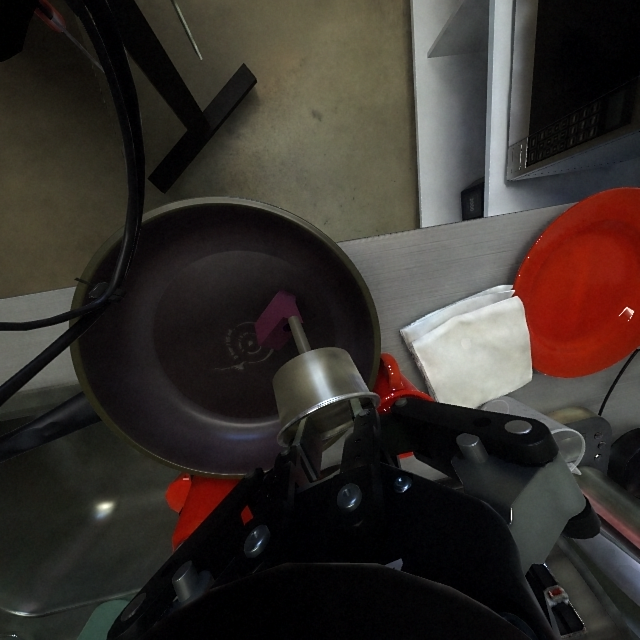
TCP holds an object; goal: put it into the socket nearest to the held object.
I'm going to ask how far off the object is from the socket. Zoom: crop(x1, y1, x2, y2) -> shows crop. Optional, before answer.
crop(250, 280, 350, 380)
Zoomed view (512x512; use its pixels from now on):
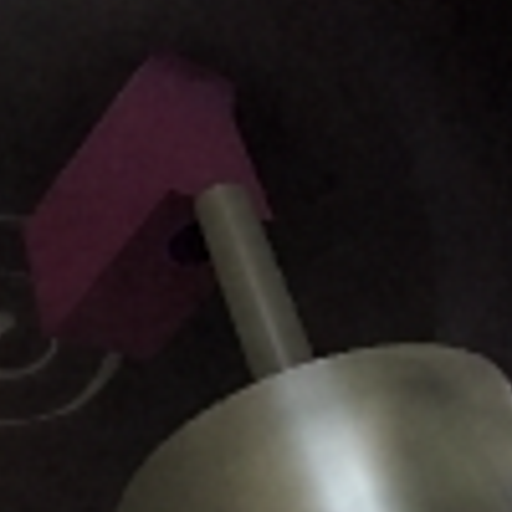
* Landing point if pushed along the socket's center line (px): (221, 200)
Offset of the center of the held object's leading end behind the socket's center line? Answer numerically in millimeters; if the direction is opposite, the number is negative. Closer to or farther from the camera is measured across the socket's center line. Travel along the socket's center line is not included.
-9
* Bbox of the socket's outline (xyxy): [167, 220, 230, 265]
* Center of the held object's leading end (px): (222, 203)
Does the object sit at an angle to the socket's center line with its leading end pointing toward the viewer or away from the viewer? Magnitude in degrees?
Toward, 1°
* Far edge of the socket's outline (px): (206, 262)
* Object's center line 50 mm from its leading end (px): (309, 439)
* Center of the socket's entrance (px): (199, 243)
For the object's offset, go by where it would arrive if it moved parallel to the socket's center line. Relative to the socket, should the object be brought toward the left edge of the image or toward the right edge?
It should be brought toward the left edge.
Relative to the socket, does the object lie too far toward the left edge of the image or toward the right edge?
It lies too far toward the right edge.
